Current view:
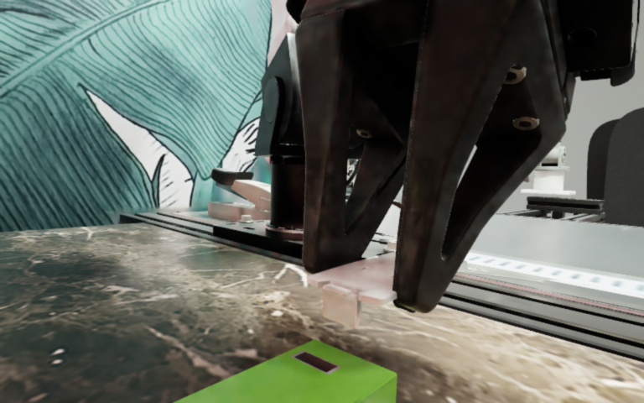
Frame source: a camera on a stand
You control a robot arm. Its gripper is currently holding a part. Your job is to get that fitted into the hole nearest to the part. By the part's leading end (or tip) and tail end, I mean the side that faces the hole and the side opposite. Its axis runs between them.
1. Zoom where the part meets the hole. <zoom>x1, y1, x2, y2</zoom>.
<zoom>270, 240, 410, 380</zoom>
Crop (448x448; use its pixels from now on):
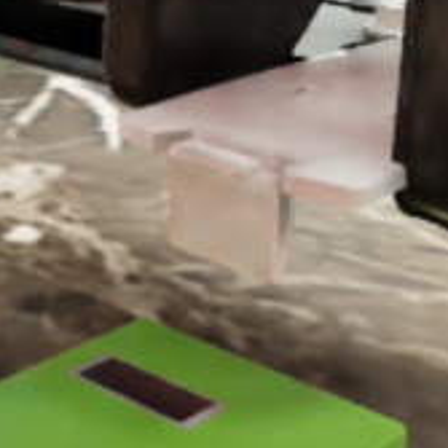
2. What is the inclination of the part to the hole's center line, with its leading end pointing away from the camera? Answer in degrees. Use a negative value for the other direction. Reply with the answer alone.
1
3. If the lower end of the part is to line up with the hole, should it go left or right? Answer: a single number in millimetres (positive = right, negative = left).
-6
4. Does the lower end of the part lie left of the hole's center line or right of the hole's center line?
right
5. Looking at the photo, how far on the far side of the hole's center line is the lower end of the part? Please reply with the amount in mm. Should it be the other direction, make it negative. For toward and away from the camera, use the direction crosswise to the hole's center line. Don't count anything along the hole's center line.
0
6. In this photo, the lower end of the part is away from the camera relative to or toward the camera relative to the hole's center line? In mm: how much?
0 mm
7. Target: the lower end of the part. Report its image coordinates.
(224, 263)
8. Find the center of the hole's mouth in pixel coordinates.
(145, 388)
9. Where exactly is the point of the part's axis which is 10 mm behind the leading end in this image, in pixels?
(230, 142)
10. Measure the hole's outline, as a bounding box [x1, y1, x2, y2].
[76, 356, 216, 423]
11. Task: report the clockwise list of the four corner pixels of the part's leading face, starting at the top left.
(167, 247), (182, 241), (285, 279), (270, 287)
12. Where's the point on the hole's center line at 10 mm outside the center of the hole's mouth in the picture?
(149, 269)
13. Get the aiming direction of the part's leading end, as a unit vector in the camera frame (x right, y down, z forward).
[-0.05, 0.99, 0.09]
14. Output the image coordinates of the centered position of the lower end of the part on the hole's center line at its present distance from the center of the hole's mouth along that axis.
(149, 257)
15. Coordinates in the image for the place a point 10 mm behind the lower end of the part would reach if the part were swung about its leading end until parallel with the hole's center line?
(229, 142)
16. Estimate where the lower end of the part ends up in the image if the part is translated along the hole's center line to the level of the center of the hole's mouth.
(219, 395)
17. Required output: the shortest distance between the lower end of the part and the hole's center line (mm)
6 mm
